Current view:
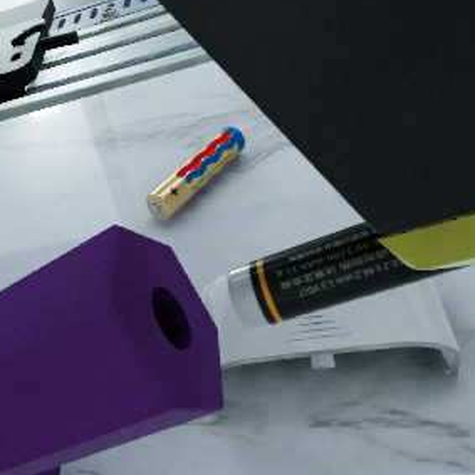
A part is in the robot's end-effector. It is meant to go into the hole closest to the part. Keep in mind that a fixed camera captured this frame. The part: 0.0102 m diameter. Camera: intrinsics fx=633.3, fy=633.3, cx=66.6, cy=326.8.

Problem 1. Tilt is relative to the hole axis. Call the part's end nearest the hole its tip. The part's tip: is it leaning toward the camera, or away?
toward
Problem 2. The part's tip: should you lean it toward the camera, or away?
away
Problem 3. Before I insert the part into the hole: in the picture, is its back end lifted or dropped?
Dropped
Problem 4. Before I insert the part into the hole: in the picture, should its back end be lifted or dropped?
Lifted
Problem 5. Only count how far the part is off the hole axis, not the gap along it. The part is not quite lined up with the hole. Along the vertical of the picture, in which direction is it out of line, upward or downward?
Downward
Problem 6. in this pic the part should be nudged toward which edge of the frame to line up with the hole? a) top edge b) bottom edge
a
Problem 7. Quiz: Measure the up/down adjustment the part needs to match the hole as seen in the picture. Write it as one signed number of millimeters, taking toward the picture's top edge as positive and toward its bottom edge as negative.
+1.8 mm
